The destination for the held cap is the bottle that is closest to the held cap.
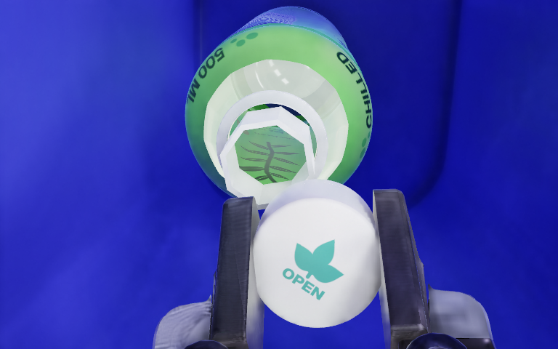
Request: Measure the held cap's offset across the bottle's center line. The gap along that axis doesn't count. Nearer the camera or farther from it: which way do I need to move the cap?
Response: Nearer the camera.

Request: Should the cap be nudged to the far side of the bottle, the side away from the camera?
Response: No

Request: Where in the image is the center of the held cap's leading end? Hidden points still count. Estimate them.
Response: (317, 237)

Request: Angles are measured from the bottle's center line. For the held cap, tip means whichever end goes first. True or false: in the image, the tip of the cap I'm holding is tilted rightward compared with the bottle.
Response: True

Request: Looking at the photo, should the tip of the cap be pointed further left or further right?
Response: It should be pointed further left.

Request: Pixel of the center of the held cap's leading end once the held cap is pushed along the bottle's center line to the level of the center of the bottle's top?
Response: (317, 224)

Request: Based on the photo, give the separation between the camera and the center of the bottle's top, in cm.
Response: 15.2 cm

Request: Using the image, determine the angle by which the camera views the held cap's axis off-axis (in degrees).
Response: 16.2

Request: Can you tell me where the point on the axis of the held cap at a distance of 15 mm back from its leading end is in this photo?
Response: (316, 256)

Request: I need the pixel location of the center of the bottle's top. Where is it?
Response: (267, 165)

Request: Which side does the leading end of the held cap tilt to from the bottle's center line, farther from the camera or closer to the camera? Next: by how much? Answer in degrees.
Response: 7.3° farther

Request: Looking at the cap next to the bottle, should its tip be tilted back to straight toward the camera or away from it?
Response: Its tip should be tilted back toward the camera.

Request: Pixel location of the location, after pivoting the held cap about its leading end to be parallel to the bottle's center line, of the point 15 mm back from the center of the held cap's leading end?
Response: (318, 264)

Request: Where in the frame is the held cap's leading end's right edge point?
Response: (377, 243)
